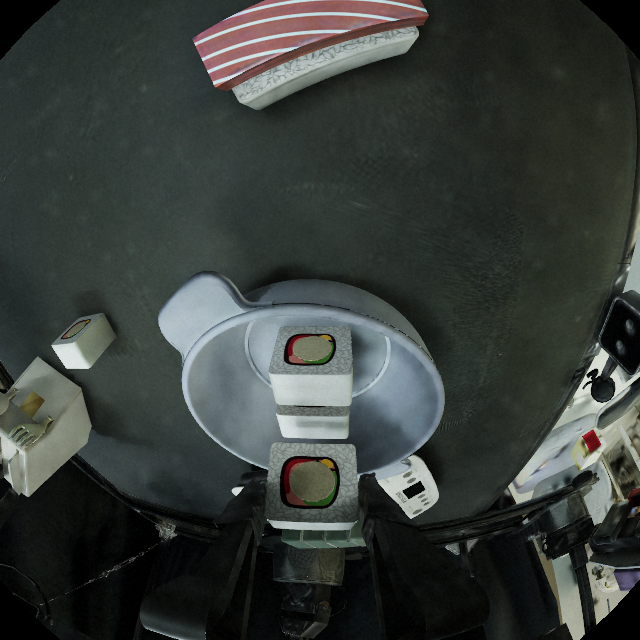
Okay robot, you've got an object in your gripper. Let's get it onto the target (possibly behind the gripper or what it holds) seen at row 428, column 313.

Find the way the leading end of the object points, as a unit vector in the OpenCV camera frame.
[0.01, -0.63, 0.78]

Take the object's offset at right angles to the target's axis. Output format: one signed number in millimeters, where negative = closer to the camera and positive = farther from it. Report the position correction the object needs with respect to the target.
16

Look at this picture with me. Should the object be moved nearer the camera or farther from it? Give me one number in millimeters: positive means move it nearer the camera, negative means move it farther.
-16 mm

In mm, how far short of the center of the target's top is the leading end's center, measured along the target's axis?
2 mm

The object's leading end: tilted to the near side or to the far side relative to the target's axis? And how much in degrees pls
5° to the near side

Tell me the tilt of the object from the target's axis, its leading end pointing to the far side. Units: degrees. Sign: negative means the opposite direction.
-5

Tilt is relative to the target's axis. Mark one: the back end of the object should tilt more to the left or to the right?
left

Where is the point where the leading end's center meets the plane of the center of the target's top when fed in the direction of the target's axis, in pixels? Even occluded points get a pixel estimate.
(313, 410)

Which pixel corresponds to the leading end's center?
(313, 413)

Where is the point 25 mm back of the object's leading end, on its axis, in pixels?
(312, 461)
